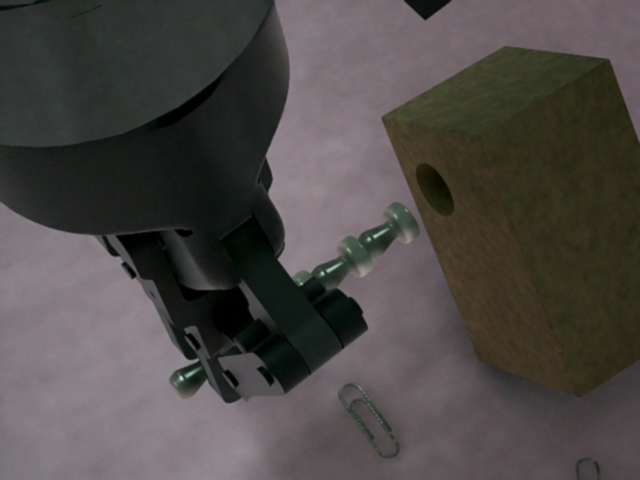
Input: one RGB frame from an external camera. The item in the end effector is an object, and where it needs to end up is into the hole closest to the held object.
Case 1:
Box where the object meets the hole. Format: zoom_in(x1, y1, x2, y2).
zoom_in(320, 100, 540, 320)
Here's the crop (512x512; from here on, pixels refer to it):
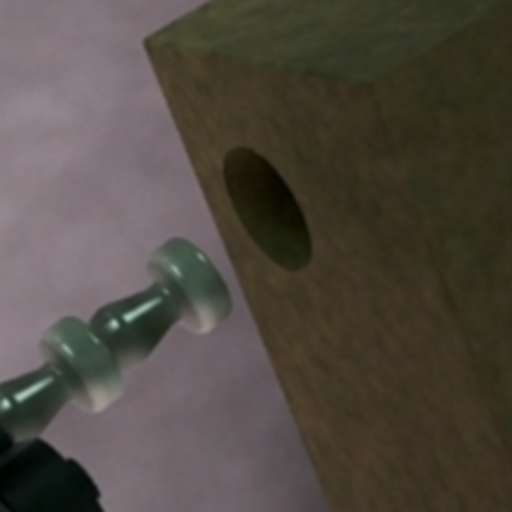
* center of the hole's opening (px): [267, 209]
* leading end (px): [205, 272]
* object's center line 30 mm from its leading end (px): [8, 419]
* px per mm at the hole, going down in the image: 8.3
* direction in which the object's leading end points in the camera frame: [0.78, -0.57, 0.24]
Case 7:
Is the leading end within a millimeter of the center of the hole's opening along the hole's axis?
no
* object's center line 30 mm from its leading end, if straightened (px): [2, 394]
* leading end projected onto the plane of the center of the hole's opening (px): [296, 218]
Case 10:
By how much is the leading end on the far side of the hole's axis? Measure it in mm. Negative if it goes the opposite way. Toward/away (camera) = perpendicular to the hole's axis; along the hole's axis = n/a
-6.1
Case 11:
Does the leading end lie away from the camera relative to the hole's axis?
no
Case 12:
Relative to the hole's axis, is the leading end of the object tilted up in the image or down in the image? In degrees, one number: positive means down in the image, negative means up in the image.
-5.6
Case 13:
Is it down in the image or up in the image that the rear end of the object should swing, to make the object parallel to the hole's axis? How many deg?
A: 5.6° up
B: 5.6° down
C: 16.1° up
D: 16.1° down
A
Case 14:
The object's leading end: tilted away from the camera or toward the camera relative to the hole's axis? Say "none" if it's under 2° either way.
toward
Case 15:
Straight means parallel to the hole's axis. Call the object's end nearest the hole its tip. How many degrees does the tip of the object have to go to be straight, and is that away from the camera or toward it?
6.4°, away from the camera
